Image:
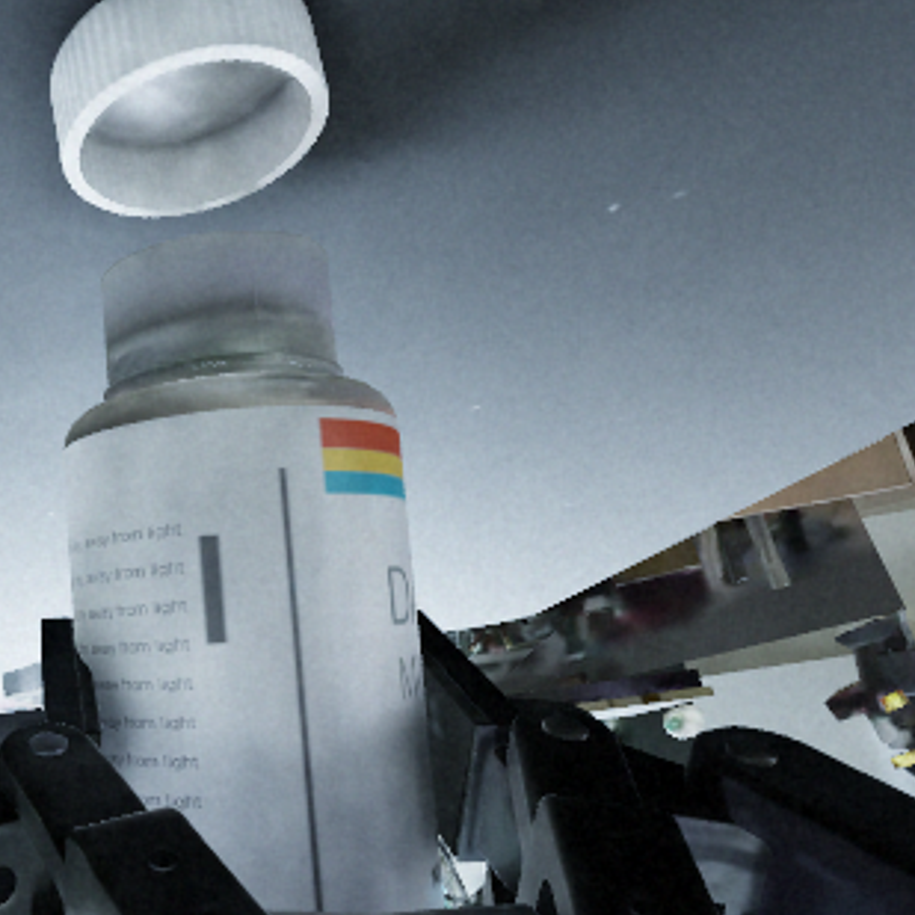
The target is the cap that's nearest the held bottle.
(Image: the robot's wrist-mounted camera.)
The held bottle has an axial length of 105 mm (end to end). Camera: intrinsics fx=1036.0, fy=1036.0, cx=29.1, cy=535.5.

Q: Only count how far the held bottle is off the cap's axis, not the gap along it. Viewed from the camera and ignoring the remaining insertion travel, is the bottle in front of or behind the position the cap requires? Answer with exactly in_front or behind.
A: behind
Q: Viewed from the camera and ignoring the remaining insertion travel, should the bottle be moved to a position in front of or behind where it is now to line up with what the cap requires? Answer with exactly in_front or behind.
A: in_front
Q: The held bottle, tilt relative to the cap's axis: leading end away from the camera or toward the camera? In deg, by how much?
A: toward, 8°
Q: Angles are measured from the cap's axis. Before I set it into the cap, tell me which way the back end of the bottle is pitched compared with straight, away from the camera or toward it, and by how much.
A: Away from the camera by 8°
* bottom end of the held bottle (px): [212, 274]
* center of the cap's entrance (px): [193, 142]
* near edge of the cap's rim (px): [178, 66]
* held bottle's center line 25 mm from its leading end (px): [224, 431]
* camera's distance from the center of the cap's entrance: 16.8 cm
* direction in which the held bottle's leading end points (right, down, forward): [-0.06, -0.99, 0.10]
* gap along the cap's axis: 15.8 mm
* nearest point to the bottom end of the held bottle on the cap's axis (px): [212, 235]
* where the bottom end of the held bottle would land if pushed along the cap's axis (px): [194, 186]
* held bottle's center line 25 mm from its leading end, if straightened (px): [241, 422]
